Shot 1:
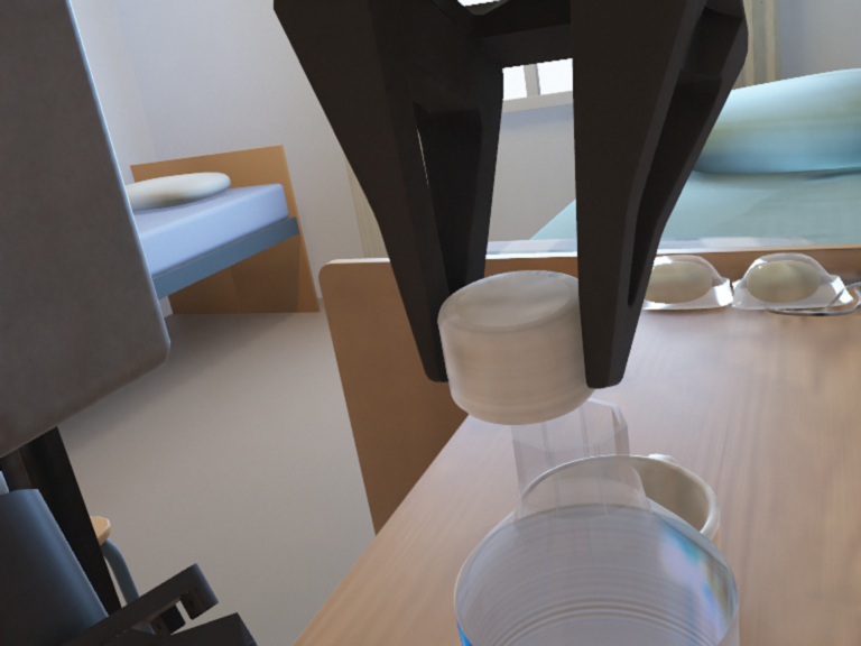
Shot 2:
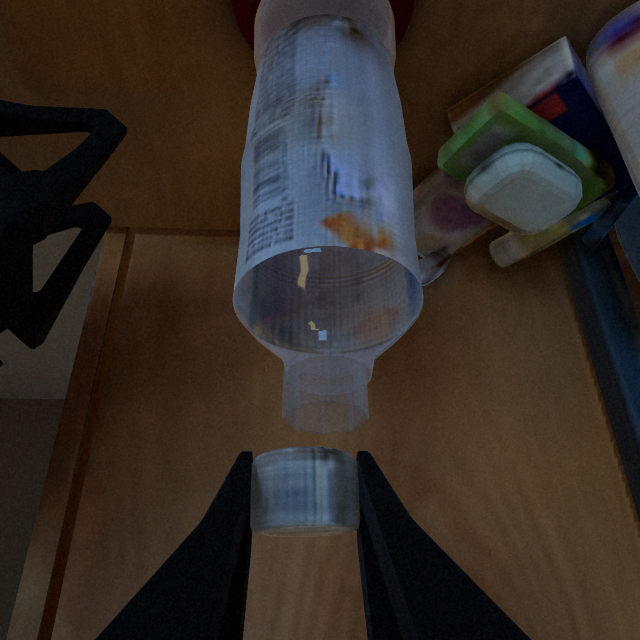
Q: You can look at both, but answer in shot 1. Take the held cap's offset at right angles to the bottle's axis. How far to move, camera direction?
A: 2 mm away from the camera.
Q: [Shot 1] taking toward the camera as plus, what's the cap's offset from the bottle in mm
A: +2 mm
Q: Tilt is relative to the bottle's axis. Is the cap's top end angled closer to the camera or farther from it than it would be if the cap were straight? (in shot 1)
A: It's angled closer to the camera.
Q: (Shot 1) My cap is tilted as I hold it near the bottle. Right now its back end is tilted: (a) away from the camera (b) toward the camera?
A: b
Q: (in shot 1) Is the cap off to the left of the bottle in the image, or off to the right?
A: It's off to the left.
